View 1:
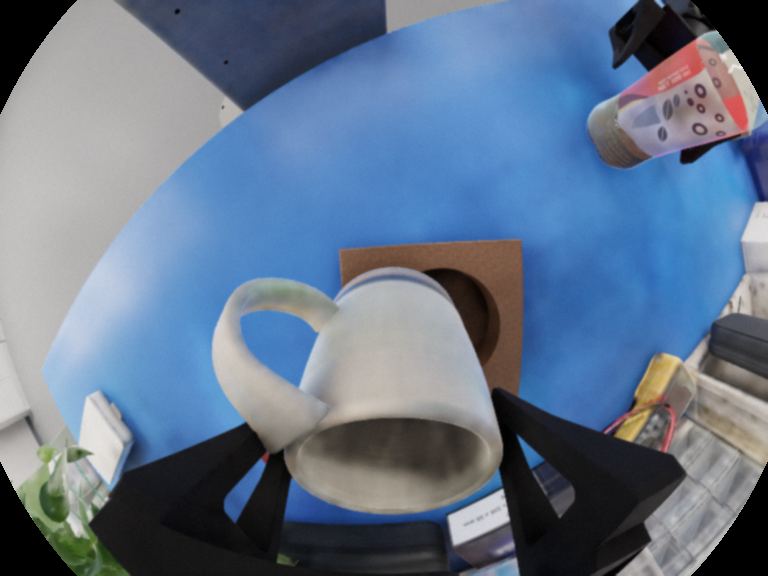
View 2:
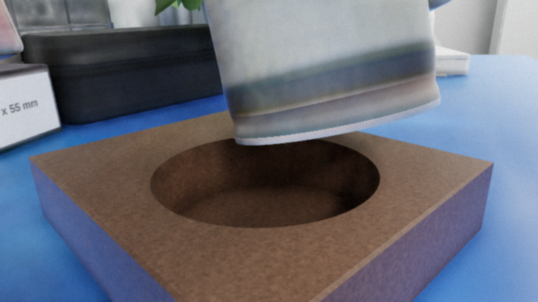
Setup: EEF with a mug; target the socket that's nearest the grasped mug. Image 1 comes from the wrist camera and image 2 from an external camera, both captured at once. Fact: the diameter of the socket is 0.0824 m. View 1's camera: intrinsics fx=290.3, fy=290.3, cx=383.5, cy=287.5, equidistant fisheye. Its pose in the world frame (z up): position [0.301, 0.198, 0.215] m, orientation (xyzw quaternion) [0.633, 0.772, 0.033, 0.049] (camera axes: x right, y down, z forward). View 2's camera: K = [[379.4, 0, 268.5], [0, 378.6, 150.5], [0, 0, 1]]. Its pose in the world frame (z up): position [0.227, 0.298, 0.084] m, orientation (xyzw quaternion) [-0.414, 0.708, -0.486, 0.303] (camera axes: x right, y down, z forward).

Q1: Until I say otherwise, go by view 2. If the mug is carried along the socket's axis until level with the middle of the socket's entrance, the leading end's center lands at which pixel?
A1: (331, 150)
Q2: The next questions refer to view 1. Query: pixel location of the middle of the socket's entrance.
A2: (442, 330)
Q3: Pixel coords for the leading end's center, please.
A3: (392, 330)
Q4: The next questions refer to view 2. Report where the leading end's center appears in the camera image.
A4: (332, 119)
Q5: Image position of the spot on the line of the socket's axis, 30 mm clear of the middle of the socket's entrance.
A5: (262, 89)
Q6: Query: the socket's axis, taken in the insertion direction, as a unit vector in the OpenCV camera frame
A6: [0.03, 0.94, 0.34]
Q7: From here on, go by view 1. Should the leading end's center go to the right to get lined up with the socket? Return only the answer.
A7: yes
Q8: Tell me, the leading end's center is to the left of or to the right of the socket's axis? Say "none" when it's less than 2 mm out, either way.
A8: left
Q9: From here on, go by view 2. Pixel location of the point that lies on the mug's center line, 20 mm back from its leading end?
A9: (323, 70)
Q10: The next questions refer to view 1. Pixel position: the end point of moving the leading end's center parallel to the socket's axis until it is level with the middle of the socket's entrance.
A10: (392, 325)
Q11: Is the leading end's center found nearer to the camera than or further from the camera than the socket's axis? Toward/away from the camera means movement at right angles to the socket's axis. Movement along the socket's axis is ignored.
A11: nearer
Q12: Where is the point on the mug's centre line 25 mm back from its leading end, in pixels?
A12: (393, 353)
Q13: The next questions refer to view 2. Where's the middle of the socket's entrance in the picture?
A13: (264, 169)
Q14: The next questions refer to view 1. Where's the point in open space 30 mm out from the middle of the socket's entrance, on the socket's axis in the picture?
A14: (450, 343)
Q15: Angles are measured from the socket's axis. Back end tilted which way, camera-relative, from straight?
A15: Away from the camera.
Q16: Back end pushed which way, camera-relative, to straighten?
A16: Toward the camera.
